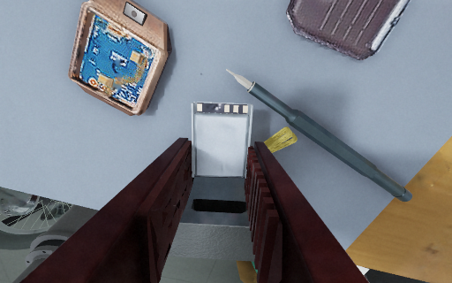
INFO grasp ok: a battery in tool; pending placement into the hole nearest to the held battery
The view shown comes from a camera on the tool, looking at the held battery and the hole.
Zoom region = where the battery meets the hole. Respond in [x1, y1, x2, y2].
[110, 80, 290, 260]
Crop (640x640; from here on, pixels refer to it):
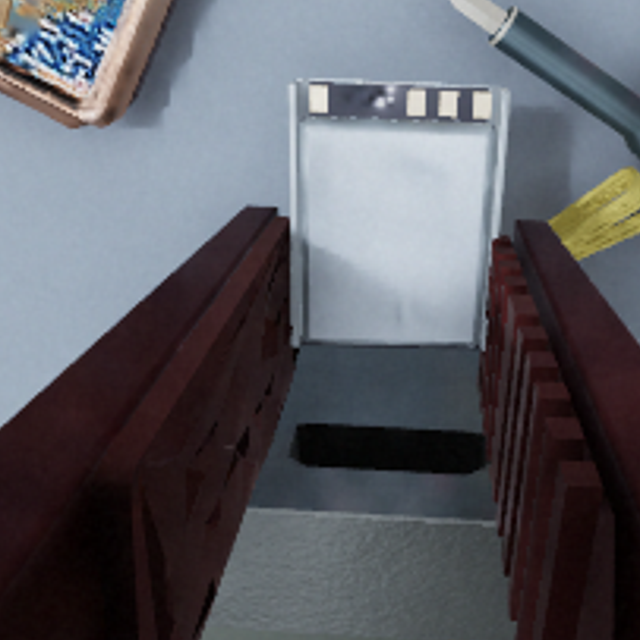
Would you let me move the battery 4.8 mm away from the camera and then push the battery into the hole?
Not yet. Tilt the battery's rear end 9° towards the camera, pivoting on its leading end. Twist it 3° clockwise, as seen from its rear end. Then make that move, and push it straight in.
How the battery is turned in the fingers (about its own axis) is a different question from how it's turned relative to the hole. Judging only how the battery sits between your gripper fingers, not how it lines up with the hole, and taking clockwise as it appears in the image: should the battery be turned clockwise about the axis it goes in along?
Yes
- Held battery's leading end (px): [391, 345]
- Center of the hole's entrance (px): [388, 448]
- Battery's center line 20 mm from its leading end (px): [396, 183]
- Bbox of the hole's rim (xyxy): [285, 422, 488, 476]
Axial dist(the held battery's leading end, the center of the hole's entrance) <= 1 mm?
No
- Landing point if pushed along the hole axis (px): [387, 475]
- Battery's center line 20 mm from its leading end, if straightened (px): [395, 192]
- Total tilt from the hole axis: 9°
